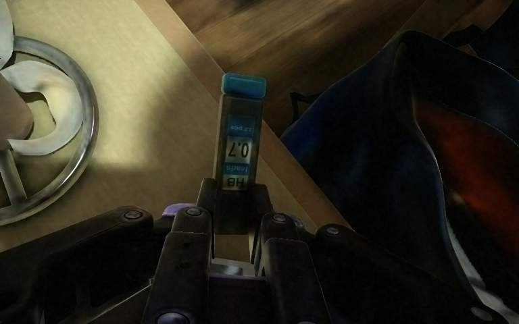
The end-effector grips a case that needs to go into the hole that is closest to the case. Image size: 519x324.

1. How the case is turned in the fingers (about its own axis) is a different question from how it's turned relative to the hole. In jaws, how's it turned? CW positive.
-12.1°
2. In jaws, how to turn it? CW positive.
+12.1°
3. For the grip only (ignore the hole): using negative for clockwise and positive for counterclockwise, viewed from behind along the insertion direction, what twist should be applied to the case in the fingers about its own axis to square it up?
-12.1°
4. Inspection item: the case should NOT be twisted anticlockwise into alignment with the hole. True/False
True
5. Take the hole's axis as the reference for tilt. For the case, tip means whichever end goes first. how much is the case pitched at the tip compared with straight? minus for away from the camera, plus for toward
-1.8°
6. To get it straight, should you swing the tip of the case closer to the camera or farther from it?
closer
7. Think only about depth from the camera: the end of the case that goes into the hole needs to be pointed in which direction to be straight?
Toward the camera
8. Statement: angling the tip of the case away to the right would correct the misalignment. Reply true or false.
false
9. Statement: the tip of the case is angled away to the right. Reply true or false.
true
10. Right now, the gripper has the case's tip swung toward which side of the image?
Right
